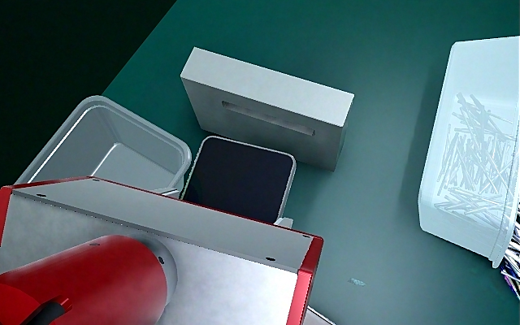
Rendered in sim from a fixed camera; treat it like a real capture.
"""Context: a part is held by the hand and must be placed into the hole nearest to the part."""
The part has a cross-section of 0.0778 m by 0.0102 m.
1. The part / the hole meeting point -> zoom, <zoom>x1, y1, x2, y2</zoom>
<zoom>170, 90, 340, 260</zoom>
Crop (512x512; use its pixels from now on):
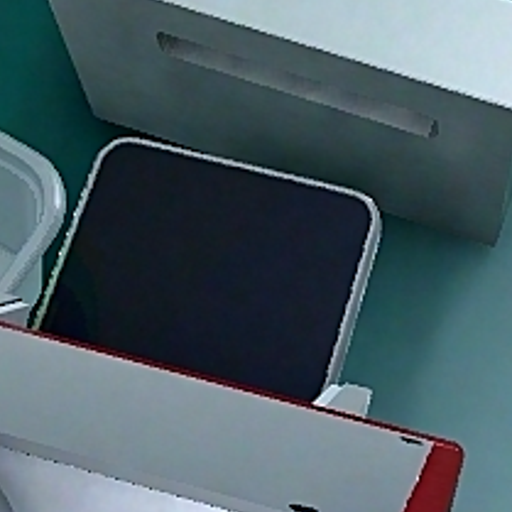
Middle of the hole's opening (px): [295, 85]
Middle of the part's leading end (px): [246, 168]
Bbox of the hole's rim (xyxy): [154, 30, 438, 140]
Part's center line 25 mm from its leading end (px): [217, 252]
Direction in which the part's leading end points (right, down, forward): [0.28, -0.88, 0.38]
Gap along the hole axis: 28 mm
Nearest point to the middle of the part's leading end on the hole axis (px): [258, 175]
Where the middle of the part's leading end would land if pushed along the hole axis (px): [283, 78]
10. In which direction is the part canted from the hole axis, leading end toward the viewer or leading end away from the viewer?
Away
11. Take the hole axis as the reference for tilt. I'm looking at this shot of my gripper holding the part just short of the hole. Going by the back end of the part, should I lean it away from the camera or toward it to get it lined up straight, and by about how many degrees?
Away from the camera, 4°
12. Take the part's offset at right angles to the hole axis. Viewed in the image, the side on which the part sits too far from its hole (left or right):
Left
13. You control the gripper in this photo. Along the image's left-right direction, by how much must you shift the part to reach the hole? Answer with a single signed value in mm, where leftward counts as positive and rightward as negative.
-4 mm
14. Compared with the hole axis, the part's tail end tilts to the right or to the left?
Right
